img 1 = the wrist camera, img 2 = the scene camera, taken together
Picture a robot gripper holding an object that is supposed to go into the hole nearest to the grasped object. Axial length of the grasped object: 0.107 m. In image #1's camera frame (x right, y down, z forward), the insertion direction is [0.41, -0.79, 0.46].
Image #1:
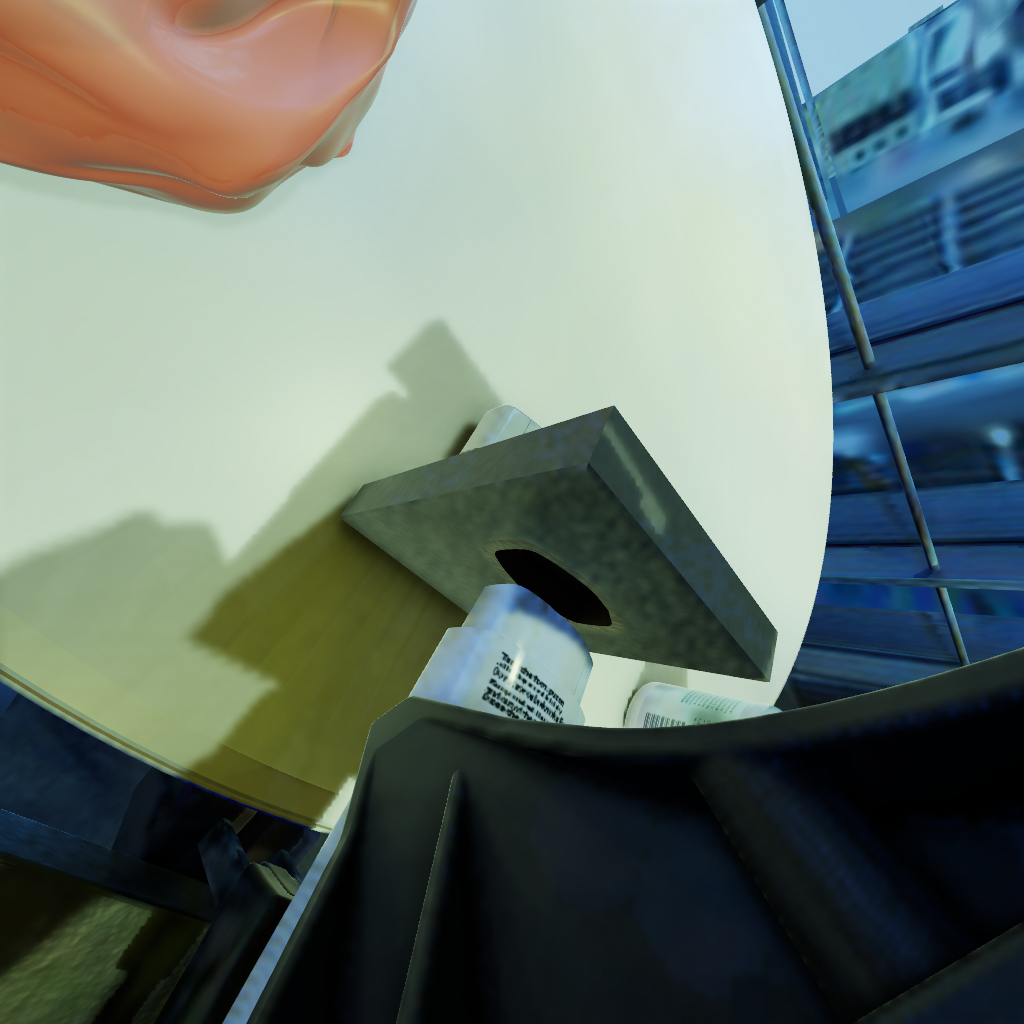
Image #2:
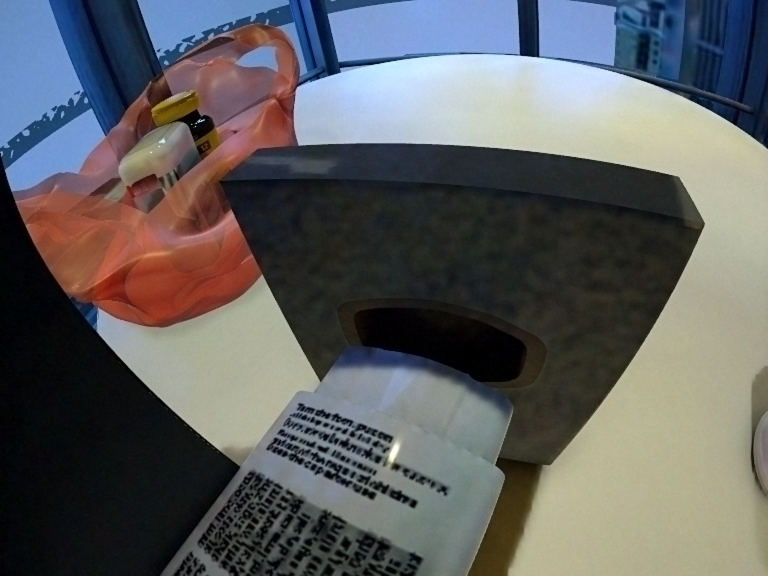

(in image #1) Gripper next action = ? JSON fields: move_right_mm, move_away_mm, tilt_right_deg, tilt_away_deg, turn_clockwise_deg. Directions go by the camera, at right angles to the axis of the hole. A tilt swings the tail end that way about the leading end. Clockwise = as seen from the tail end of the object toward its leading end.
{"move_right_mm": -0.3, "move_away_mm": 0.1, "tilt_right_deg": 1, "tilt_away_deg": 9, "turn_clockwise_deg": 0}
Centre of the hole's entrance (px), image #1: (554, 590)
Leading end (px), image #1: (539, 628)
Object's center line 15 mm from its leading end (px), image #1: (518, 676)
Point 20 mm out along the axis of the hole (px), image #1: (528, 652)
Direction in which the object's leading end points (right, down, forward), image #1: [0.40, -0.70, 0.59]
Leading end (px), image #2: (423, 392)
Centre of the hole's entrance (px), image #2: (437, 348)
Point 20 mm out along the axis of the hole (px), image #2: (413, 423)
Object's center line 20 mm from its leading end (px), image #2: (383, 469)
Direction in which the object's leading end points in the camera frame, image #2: [0.45, -0.61, 0.66]
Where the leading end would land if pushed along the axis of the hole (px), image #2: (438, 347)
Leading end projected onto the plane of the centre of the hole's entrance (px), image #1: (555, 590)
